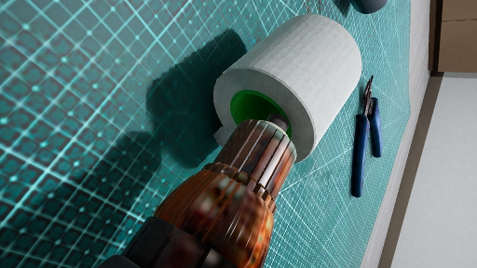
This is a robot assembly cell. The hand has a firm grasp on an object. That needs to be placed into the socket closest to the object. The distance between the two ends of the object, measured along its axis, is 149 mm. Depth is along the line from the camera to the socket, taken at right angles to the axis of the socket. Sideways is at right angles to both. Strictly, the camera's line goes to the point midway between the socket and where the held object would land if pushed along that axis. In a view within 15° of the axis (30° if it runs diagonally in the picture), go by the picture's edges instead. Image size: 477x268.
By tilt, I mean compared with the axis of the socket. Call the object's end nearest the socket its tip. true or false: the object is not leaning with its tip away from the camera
true
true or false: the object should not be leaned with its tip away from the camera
false
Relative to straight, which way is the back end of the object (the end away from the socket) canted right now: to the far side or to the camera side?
Far side
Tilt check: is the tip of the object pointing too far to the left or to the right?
left
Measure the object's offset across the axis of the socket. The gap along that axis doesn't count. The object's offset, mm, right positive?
5 mm
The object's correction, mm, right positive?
-5 mm
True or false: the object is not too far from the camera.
True
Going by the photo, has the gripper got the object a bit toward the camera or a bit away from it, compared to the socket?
A bit toward the camera, 8 mm.
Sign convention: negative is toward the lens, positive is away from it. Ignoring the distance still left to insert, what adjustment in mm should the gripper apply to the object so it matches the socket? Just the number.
8
